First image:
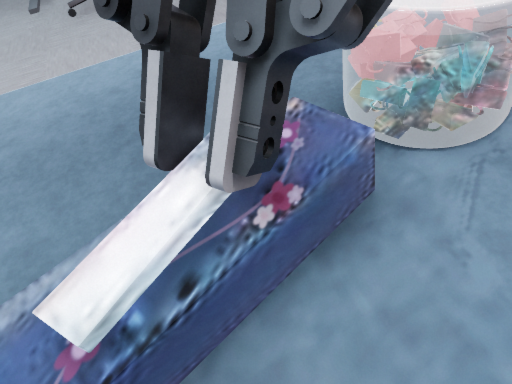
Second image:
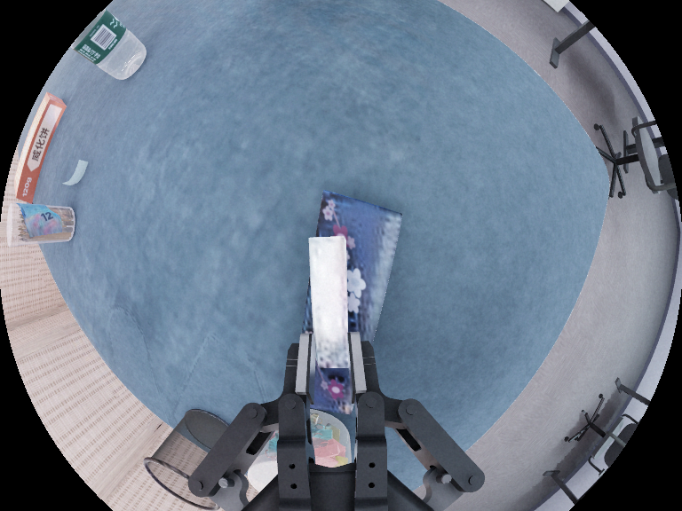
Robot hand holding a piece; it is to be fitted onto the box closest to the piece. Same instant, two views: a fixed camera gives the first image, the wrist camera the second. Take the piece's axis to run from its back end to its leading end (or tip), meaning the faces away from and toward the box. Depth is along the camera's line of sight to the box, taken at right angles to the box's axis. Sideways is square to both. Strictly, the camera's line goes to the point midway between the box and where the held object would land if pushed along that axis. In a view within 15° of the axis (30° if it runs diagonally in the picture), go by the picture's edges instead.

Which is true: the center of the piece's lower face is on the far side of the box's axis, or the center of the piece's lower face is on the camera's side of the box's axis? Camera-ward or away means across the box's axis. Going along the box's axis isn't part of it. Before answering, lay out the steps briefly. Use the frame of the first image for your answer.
The first image: leading end at (165, 231), box at (198, 223)
The second image: leading end at (329, 304), box at (338, 319)
Let g be the gap along the axis, d the offset away from the first image's camera, and s the offset to the right in the first image
s ≈ -11.2 mm
In the first image it looks 1.7 mm out along the axis: 0.69 g + 0.72 d + 0.04 s = 1.7
In the second image it looks -5.5 mm across the axis (right is positive): 0.87 d - 0.5 s = -5.5
Solving: g = 16.4 mm, d = -12.8 mm
Answer: Camera's side

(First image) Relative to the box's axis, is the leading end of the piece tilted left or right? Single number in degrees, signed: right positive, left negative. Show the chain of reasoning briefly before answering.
Leading end at (165, 231)
10 mm back along its center line: (154, 210)
If it were straight, that would be at (154, 210)
The difference has a component of 0.6 px left
At about 3.46 px/mm, that's 0.6 / 3.46 = 0.2 mm
Its back end leans asin(0.2 / 10) = 1° that way, so its leading end points right
Answer: 1

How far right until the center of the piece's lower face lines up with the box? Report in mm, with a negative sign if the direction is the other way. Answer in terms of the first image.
11.2
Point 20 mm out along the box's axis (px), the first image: (183, 185)
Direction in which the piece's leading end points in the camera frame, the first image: [0.18, 0.69, 0.70]
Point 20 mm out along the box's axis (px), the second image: (338, 331)
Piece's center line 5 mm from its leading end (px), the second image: (329, 306)
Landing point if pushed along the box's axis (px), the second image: (330, 297)
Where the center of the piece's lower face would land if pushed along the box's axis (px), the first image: (181, 260)
